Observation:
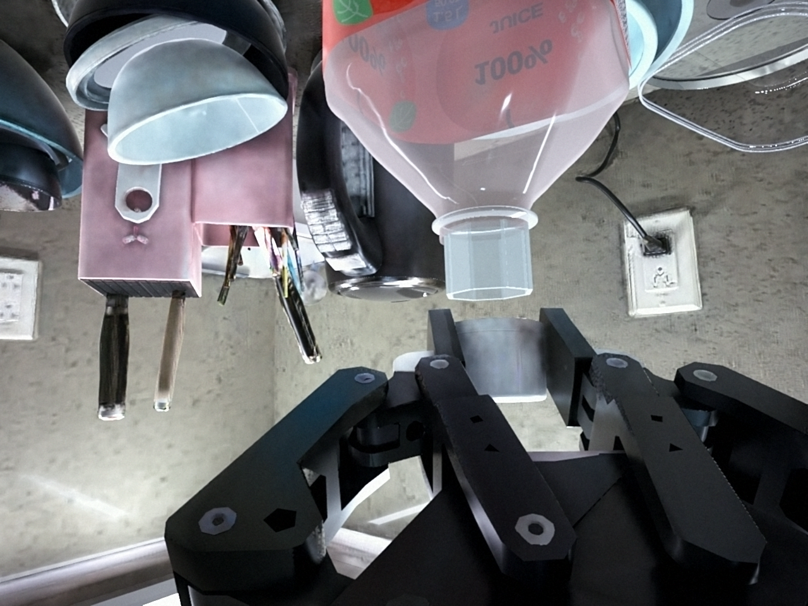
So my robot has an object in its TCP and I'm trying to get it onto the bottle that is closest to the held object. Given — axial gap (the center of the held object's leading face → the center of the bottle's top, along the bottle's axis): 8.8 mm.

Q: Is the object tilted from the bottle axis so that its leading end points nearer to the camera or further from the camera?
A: Further
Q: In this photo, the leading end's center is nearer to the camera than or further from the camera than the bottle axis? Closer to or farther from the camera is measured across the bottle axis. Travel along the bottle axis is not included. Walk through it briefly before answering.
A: Leading end at (492, 326), bottle at (488, 294)
Gap along the axis ≈ 8.8 mm
Pushed straight on, it lands at (491, 300)
Its miss has a component of 5.6 px further from the camera
Scale that way ≈ 0.44 px/mm
Offset = 5.6 / 0.44 = 12.7 mm
So: Further
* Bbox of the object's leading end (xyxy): [443, 316, 543, 335]
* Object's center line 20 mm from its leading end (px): (495, 388)
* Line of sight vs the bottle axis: 82°
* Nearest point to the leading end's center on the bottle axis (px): (490, 323)
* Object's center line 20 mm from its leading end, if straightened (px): (495, 388)
